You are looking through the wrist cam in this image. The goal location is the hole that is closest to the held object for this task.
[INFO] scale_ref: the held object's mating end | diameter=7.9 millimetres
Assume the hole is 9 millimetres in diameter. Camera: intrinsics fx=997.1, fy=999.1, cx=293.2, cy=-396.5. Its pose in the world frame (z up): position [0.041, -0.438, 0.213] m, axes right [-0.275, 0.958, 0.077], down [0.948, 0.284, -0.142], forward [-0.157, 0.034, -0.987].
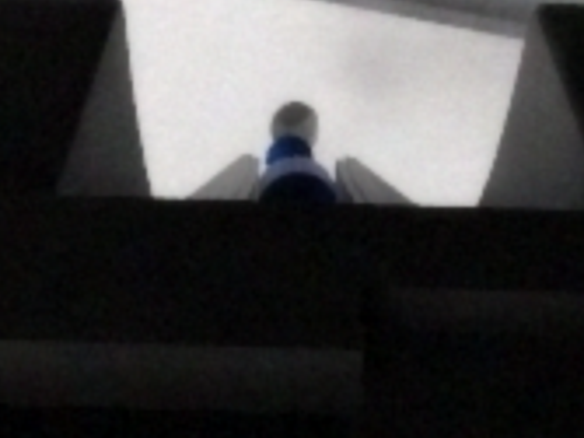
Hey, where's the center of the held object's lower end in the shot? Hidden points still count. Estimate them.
[289, 160]
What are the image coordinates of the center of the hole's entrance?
[295, 128]
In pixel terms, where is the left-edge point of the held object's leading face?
[265, 166]
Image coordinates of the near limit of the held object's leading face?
[284, 134]
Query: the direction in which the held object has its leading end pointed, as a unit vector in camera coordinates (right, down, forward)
[-0.05, 0.24, 0.97]
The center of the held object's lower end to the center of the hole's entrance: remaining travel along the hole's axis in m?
0.0186 m
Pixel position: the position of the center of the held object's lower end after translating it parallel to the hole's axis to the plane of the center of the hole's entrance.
[282, 118]
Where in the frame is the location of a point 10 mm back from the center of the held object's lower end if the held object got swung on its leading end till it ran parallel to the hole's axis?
[294, 187]
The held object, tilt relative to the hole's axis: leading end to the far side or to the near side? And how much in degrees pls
5.9 deg to the far side
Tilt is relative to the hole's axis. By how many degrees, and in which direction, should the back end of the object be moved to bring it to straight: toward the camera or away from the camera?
5.9°, away from the camera
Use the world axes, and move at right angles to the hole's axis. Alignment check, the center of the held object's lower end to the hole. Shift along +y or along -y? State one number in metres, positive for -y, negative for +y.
-0.0029
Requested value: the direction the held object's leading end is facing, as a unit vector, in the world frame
[0.09, 0.06, -0.99]
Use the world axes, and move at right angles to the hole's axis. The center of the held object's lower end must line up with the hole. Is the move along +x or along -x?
+x
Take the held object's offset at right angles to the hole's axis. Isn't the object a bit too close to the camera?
Yes
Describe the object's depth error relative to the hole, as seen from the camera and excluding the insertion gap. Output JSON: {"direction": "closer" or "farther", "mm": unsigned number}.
{"direction": "closer", "mm": 2.2}
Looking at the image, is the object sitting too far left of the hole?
Yes
